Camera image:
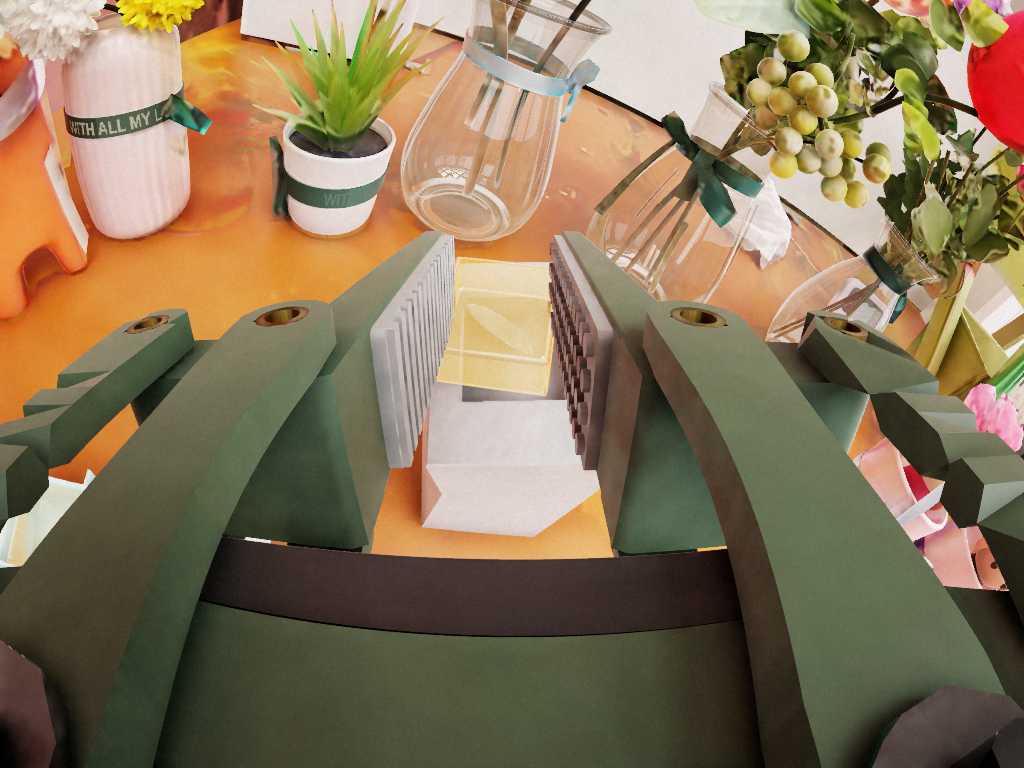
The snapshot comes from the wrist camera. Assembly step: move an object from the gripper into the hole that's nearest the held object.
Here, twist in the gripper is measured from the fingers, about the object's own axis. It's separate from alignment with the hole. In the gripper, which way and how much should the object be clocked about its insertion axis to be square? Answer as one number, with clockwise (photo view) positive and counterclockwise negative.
-8°
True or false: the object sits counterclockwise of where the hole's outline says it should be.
False.
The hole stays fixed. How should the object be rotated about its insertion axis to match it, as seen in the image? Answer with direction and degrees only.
counterclockwise 10 degrees
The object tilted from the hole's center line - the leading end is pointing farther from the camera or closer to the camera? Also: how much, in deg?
Closer, 1 degree
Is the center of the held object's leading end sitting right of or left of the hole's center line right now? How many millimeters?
Left, 4.5 mm
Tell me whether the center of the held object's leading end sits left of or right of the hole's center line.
Left
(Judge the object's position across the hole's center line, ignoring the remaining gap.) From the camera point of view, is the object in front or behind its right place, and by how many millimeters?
Behind, 1.5 mm
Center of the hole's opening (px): [516, 345]
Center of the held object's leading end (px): [499, 338]
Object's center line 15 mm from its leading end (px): [498, 306]
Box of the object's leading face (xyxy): [435, 288, 558, 397]
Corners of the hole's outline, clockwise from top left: [461, 298], [566, 296], [577, 399], [458, 401]
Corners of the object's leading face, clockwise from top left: [459, 288], [558, 299], [546, 397], [435, 382]
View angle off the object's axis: 32 degrees
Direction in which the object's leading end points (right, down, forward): [0.00, 0.45, 0.89]
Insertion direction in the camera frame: [-0.01, 0.44, 0.90]
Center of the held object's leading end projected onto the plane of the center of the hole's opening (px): [499, 341]
